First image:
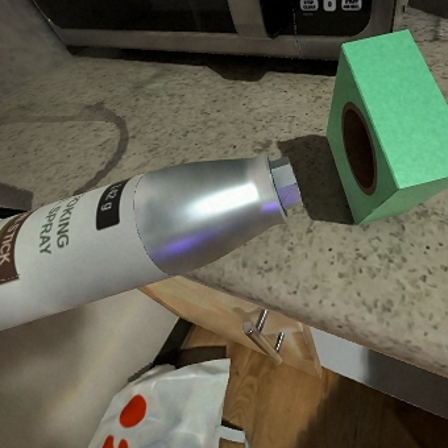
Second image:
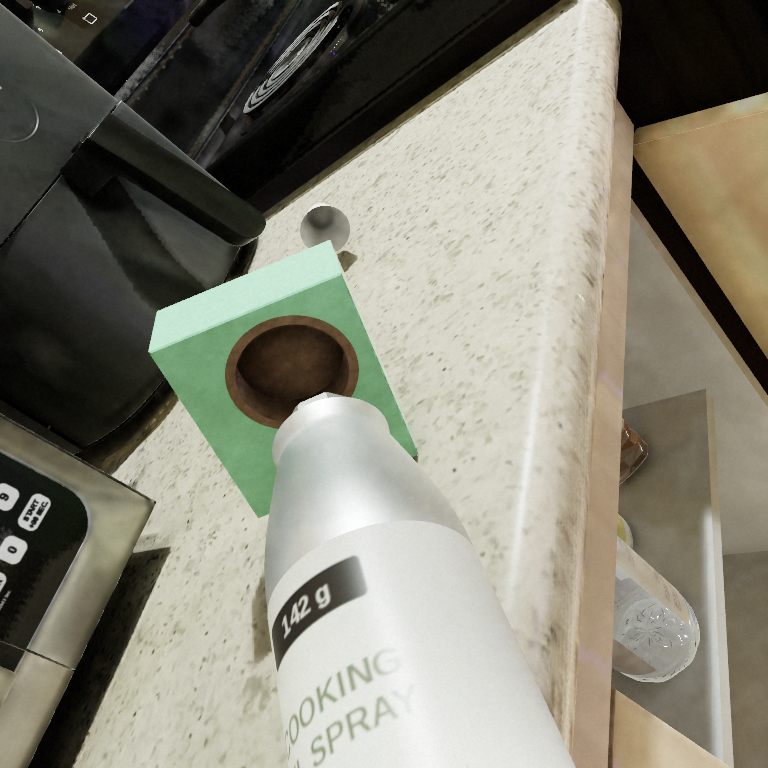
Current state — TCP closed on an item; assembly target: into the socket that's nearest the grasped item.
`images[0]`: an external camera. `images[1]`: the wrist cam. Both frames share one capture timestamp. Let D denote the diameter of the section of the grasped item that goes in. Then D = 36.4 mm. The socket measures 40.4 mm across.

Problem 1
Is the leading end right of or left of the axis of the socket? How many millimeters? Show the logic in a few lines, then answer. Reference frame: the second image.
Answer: Leading end at (325,423), socket at (293,375)
Gap along the axis ≈ 33.5 mm
Pushed straight in, it lands at (314,369)
Its miss has a component of 22.1 px right
Scale that way ≈ 2.82 px/mm
Offset = 22.1 / 2.82 = 7.8 mm
So: right, 7.8 mm
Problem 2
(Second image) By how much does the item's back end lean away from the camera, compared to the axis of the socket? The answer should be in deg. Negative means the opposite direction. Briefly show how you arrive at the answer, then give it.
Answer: If it were straight, the item would be seen about 36° from end-on
It's seen about 41° from end-on
Its back end leans 41 - 36 = 5° farther from the camera, so its leading end points closer to the camera
So: 5
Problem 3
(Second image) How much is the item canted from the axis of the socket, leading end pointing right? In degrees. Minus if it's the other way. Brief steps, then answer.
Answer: Leading end at (325,423)
50 mm back along its center line: (361,544)
If it were straight, that would be at (346,536)
The difference has a component of 12.9 px right
At about 3.91 px/mm, that's 12.9 / 3.91 = 3.3 mm
Its back end leans asin(3.3 / 50) = 4° that way, so its leading end points left
So: -4
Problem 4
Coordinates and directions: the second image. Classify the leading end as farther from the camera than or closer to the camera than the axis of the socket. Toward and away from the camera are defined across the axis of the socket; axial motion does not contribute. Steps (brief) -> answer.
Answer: The second image: leading end at (325,423), socket at (293,375)
The first image: leading end at (295,180), socket at (357,149)
Let g be the gap along the axis, d the offset away from the second image's camera, and s the offset to the right in the second image
s ≈ 7.8 mm
In the second image it looks 16.5 mm out along the axis: 0.52 g + 0.85 d - 0.03 s = 16.5
In the first image it looks 31.6 mm out along the axis: 0.96 g + 0.29 d - 0.03 s = 31.6
Solving: g = 33.4 mm, d = -0.7 mm
So: closer
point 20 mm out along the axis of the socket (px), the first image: (318,158)
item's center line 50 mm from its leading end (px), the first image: (199,211)
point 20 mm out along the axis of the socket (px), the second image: (297,406)
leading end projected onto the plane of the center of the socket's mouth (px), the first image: (361,164)
